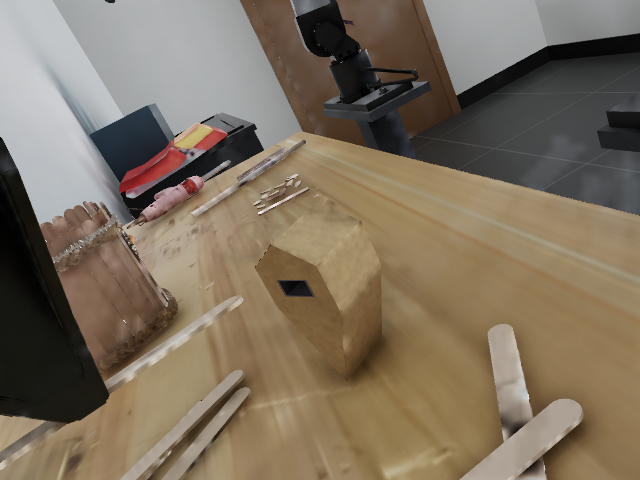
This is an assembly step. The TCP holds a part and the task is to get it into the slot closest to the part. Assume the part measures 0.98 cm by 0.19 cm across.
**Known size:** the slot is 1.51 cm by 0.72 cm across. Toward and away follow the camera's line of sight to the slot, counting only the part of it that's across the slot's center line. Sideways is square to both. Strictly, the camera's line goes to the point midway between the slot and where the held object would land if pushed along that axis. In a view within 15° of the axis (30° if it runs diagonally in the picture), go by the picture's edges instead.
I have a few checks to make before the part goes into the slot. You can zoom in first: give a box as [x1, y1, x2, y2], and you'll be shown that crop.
[130, 190, 370, 430]
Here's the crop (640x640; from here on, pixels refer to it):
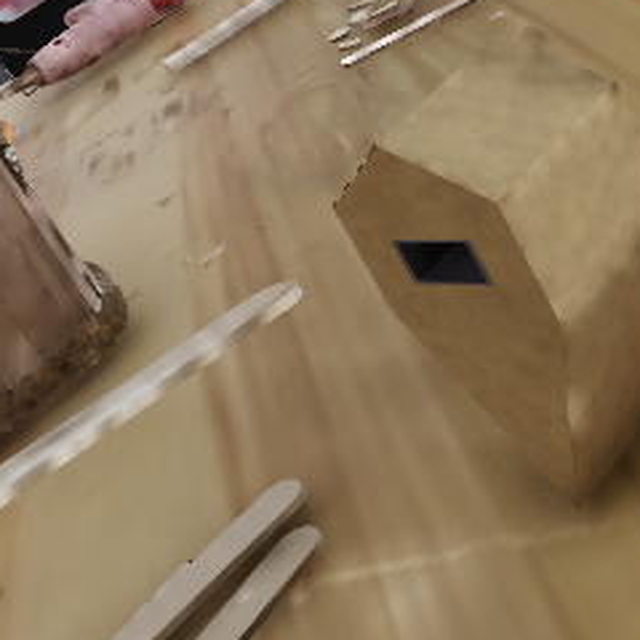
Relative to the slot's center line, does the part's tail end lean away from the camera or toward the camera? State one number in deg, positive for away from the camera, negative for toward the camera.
1
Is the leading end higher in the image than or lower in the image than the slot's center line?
Higher
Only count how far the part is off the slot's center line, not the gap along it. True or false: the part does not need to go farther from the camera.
True
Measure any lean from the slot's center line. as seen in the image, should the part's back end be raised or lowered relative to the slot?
it should be lowered.
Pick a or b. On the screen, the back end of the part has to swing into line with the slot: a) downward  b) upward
a
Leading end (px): [294, 285]
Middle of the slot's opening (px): [440, 262]
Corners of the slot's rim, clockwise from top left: [396, 243], [465, 242], [487, 282], [417, 281]
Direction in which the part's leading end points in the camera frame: [0.66, -0.45, 0.60]
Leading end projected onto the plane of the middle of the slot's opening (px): [371, 212]
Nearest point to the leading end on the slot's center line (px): [366, 339]
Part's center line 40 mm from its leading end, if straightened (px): [77, 489]
